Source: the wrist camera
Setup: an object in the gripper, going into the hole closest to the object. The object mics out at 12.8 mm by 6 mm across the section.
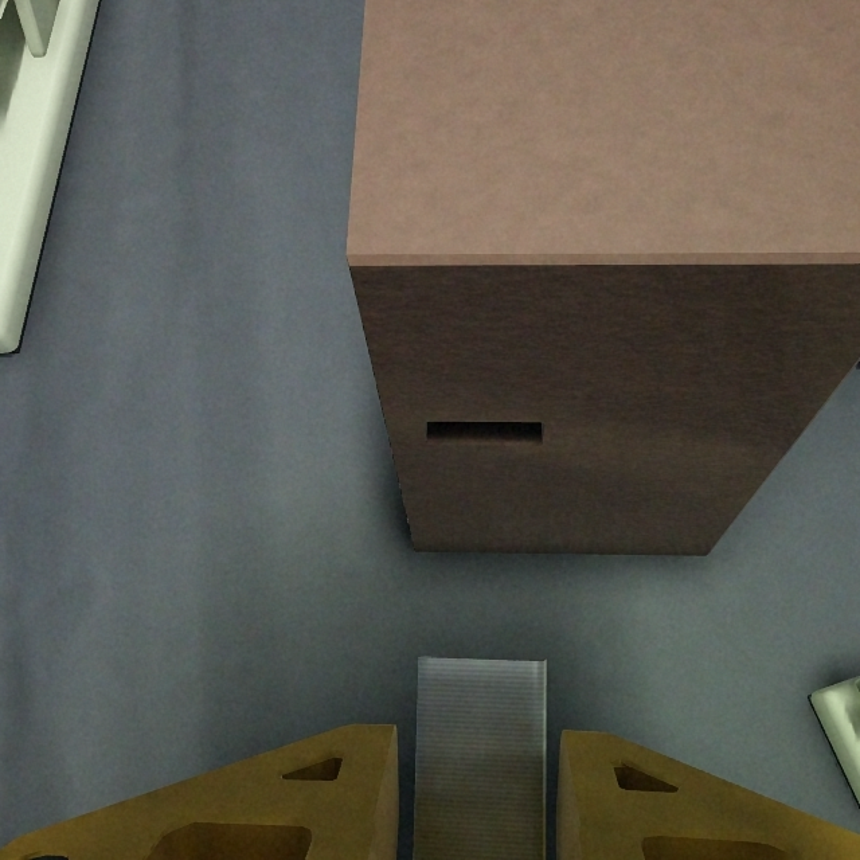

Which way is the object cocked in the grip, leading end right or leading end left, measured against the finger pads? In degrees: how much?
left, 1°

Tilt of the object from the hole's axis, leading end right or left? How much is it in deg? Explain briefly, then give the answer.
Leading end at [482, 658]
10 mm back along its center line: [481, 759]
If it were straight, that would be at [482, 759]
The difference has a component of 0.8 px left
At about 9.93 px/mm, that's 0.8 / 9.93 = 0.1 mm
Its rear end leans asin(0.1 / 10) = 1° that way, so its leading end points right
Answer: right, 1°

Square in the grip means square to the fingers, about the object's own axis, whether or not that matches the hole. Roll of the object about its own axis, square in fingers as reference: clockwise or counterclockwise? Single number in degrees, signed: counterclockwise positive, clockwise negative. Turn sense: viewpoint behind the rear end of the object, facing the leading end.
7

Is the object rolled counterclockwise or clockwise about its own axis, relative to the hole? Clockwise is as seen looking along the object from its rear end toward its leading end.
counterclockwise

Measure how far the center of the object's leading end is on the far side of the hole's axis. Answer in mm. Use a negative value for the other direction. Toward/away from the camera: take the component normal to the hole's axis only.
0.5

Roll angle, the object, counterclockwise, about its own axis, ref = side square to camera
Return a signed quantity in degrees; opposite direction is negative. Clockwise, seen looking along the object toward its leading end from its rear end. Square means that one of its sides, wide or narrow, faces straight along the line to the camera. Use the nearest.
7

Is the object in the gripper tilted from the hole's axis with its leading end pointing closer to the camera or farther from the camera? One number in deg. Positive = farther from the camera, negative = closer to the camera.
-12

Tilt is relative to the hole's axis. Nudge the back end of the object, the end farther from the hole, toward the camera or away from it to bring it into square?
Toward the camera

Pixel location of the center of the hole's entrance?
[484, 433]

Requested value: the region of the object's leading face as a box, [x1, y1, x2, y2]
[417, 655, 546, 661]

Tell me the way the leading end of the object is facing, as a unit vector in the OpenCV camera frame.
[0.03, -0.98, 0.20]

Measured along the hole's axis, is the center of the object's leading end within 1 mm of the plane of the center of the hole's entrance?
no

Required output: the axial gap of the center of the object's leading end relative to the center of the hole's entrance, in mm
25.2 mm

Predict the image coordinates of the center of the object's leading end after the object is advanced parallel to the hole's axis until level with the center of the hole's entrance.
[484, 435]

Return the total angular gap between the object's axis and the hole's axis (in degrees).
12°
